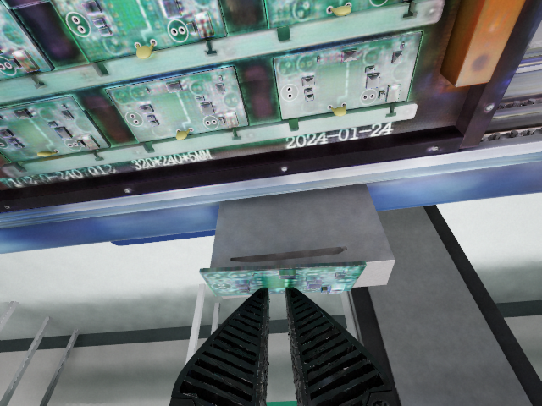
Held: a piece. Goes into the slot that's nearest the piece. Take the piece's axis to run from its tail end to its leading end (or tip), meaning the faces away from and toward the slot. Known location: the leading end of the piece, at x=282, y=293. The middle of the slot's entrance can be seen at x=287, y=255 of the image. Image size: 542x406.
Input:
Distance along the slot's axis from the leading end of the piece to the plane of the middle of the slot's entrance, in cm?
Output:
0.70 cm
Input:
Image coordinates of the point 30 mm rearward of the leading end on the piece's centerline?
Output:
x=282, y=270
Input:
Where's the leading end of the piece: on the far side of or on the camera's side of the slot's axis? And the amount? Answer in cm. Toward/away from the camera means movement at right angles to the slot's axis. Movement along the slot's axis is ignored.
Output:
Camera's side, 2.44 cm
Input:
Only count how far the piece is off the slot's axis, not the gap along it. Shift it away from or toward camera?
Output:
Away
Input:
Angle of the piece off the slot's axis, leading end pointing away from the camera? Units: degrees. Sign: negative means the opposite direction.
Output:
+7.6
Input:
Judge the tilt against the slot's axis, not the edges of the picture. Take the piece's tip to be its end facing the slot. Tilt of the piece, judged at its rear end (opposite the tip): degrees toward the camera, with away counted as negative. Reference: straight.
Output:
7.6°
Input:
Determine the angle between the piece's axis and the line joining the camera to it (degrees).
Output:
17.0 degrees
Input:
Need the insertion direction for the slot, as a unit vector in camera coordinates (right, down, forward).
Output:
[0.16, 0.66, 0.73]
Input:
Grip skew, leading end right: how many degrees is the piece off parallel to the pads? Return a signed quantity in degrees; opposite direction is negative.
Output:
+0.2
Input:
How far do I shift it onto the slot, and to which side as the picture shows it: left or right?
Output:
7.5 mm to the right
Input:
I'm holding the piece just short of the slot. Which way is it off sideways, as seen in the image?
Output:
Left.
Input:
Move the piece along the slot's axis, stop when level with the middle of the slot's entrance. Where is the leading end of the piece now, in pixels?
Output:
x=284, y=299
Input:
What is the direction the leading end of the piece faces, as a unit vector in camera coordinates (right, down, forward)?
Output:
[0.04, 0.59, 0.81]
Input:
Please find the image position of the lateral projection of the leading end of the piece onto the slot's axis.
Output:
x=285, y=249
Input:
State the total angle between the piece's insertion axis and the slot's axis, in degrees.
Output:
9.5 degrees
